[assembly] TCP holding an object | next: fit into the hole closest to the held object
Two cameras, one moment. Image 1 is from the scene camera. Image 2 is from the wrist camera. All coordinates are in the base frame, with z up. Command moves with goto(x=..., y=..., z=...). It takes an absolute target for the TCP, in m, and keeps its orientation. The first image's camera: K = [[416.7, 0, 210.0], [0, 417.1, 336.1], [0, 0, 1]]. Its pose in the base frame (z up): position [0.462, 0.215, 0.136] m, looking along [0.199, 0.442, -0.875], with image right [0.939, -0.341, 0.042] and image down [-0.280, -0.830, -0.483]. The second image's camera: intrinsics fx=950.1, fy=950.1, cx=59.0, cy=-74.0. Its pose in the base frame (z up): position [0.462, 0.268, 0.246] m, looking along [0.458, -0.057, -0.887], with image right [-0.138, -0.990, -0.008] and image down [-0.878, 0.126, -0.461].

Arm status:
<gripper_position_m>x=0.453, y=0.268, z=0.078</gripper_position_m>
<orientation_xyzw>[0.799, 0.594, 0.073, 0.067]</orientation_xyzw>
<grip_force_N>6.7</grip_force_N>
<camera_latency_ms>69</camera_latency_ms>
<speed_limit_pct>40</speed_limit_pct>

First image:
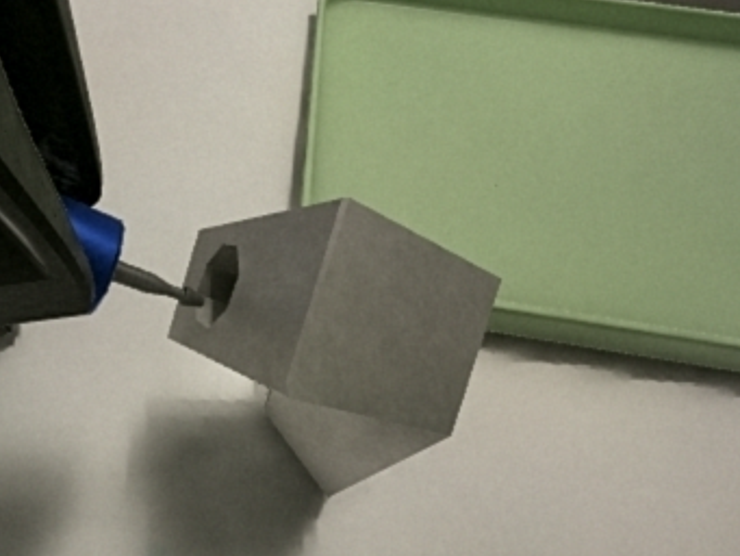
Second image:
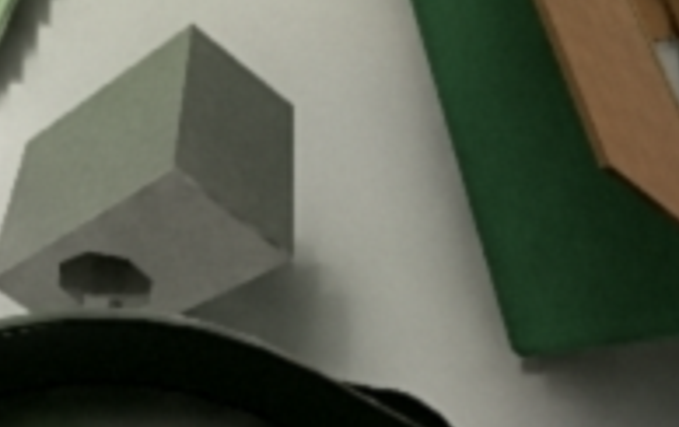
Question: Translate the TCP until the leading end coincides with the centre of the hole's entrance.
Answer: goto(x=0.456, y=0.270, z=0.081)
